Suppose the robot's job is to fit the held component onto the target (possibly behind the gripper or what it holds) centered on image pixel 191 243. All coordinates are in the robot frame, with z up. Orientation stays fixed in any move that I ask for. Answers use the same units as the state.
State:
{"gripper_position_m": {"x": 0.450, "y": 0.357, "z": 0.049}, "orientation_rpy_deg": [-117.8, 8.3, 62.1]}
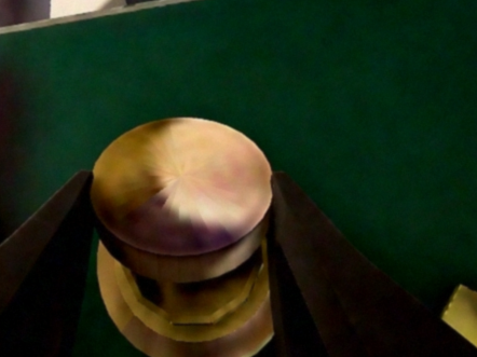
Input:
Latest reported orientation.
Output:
[-117.8, 8.3, 62.1]
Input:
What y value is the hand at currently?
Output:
0.357 m
